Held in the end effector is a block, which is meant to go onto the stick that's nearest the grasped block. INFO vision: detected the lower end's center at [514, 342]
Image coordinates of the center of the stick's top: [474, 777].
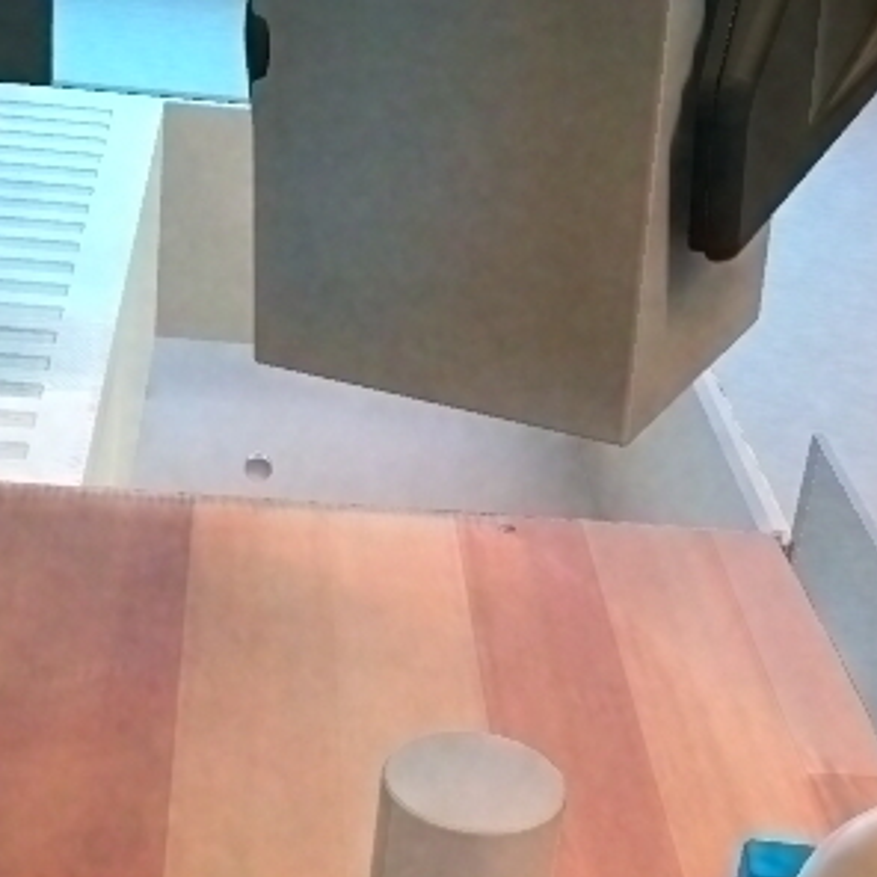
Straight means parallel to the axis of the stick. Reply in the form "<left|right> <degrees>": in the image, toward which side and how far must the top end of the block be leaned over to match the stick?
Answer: right 4

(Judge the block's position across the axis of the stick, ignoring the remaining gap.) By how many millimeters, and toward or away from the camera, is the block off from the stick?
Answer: 2.6 mm away from the camera.

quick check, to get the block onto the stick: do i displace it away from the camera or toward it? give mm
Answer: toward the camera, 2.6 mm

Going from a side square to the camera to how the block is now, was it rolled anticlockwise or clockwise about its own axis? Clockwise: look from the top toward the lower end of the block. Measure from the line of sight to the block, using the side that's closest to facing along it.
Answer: Clockwise
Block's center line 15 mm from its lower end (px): [528, 136]
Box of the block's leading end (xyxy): [249, 253, 760, 451]
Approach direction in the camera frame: [-0.11, 0.85, 0.51]
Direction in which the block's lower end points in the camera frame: [-0.04, 0.85, 0.52]
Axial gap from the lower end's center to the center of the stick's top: 0.0358 m
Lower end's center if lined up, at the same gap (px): [532, 357]
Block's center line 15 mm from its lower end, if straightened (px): [542, 136]
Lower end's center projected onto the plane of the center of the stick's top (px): [459, 757]
